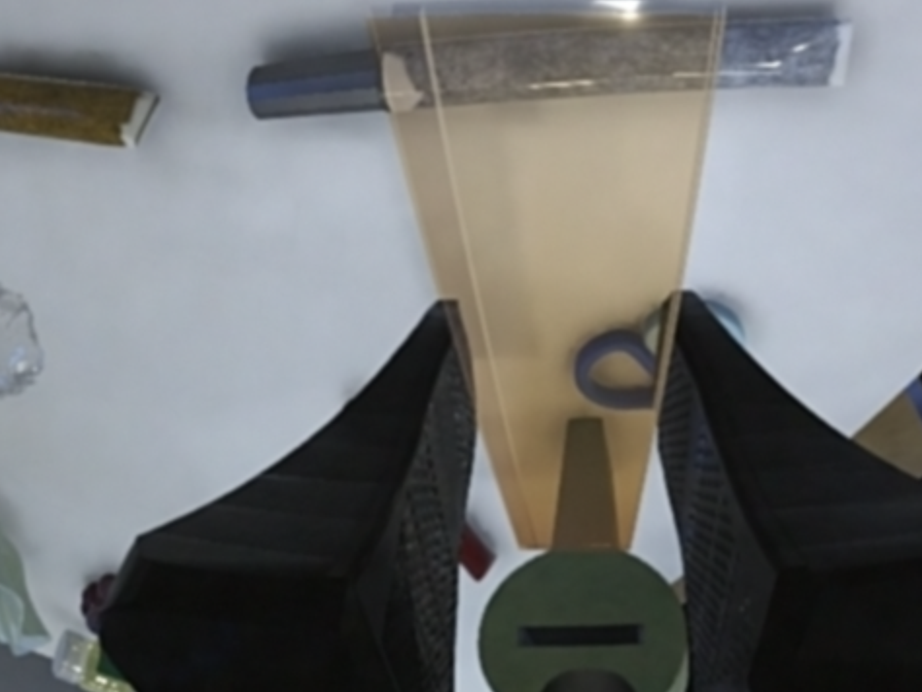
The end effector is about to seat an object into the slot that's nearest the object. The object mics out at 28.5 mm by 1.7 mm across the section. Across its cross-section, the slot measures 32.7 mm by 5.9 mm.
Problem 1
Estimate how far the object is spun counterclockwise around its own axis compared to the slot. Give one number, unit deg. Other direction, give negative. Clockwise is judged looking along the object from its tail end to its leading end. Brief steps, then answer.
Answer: Across its leading end, its midline runs from (519, 547) to (630, 548)
Matched to the slot, that would run from (519, 547) to (630, 548)
So it's rolled about 0°
Final answer: 0
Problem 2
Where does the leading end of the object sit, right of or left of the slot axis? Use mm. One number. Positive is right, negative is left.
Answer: 6.9
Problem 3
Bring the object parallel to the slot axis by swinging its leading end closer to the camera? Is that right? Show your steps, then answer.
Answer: If it were straight, the object would be seen about 26° from end-on
It's seen about 14° from end-on
Its tail end leans 26 - 14 = 12° closer to the camera, so its leading end points farther from the camera
Final answer: yes
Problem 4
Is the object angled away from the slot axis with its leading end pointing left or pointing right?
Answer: left
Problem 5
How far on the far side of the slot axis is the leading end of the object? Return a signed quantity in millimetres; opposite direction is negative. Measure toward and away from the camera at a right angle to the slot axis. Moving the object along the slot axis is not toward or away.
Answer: 12.7
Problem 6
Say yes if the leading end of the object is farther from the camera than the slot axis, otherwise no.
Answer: yes
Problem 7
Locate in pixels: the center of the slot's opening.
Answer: (580, 636)
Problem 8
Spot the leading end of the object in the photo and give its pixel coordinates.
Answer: (574, 548)
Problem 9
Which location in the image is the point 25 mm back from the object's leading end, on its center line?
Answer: (573, 521)
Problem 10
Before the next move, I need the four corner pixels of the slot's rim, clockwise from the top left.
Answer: (523, 627), (638, 624), (638, 643), (522, 645)
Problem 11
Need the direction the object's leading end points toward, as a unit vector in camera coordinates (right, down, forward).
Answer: [0.00, 0.62, 0.79]
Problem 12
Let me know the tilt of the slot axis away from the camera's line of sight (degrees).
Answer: 20
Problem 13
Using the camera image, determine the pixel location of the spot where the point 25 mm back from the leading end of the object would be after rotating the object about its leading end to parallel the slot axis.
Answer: (560, 504)
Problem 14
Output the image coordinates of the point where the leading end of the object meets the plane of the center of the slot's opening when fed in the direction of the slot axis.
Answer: (588, 590)
